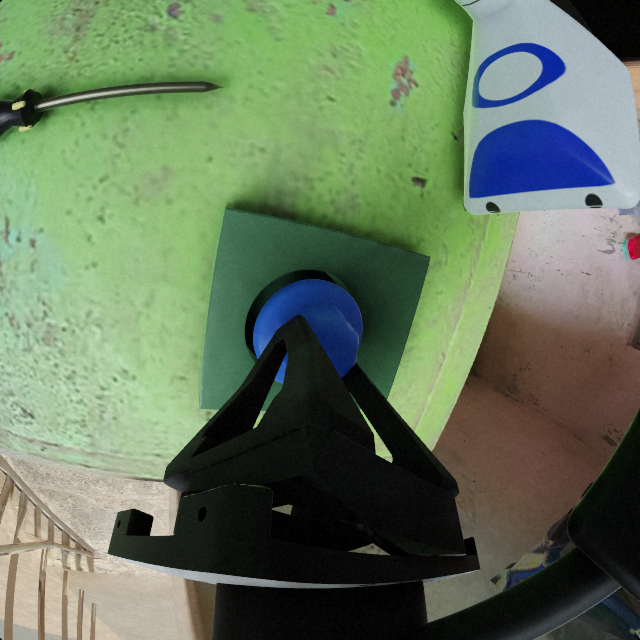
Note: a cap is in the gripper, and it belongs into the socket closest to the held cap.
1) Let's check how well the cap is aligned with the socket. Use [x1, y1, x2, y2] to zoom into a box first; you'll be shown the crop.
[210, 250, 410, 450]
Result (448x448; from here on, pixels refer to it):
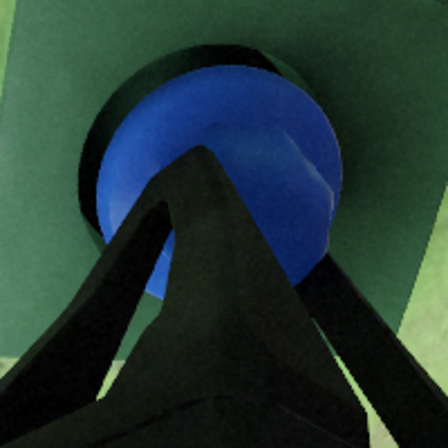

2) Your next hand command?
Move the cap 1.4 mm to the left and 2.1 mm toward the top of the picture. Then slide it straight in.

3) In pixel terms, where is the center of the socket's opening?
[211, 177]

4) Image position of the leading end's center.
[222, 190]

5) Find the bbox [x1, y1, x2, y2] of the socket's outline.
[78, 44, 331, 294]

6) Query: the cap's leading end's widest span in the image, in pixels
252 px

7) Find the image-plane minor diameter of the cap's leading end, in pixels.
222 px

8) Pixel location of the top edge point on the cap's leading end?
[220, 65]

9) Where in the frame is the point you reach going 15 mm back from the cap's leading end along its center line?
[246, 216]

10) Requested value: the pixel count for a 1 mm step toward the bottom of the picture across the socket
4.2

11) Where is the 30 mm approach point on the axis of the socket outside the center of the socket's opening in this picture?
[263, 233]

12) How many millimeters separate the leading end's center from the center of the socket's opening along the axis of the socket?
3.3 mm

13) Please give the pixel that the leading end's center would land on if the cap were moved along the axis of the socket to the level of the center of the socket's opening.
[217, 184]

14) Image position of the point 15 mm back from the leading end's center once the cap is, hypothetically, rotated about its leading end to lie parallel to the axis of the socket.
[247, 217]
